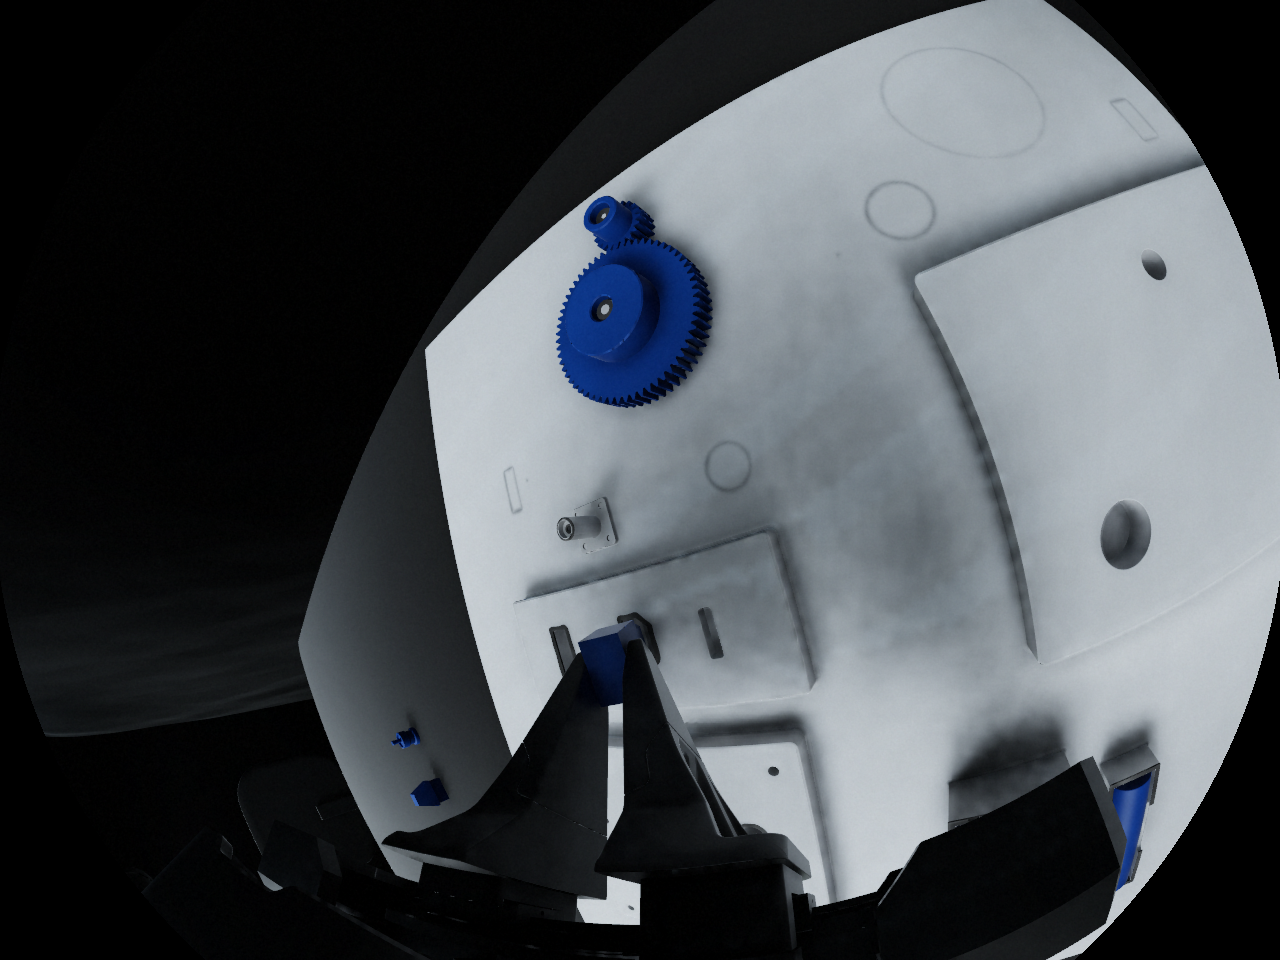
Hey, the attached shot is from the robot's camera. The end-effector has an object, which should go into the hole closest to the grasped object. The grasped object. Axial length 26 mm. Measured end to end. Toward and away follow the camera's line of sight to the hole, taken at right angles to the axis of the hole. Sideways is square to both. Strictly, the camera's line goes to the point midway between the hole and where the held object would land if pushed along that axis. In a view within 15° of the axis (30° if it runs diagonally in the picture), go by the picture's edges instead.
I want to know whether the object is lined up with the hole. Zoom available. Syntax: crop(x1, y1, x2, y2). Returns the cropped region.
crop(550, 560, 720, 730)
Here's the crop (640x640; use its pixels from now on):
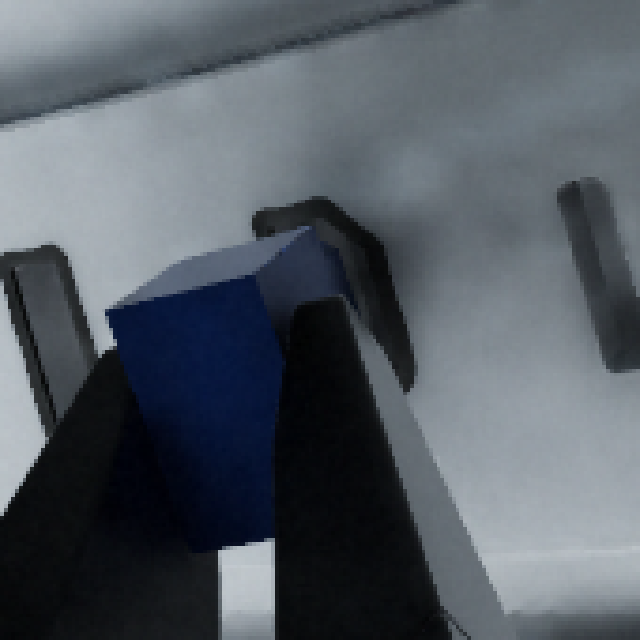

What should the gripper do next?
Tilt the object's rear end 7.5° up in the image and 18.3° away from the camera, pivoting on its leading end. Then slide it straight in.
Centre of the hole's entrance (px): (337, 316)
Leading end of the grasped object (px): (316, 323)
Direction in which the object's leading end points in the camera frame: [0.25, 0.08, 0.96]
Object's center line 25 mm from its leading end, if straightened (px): (132, 411)
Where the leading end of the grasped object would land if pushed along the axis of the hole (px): (336, 313)
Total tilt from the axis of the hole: 19.7°
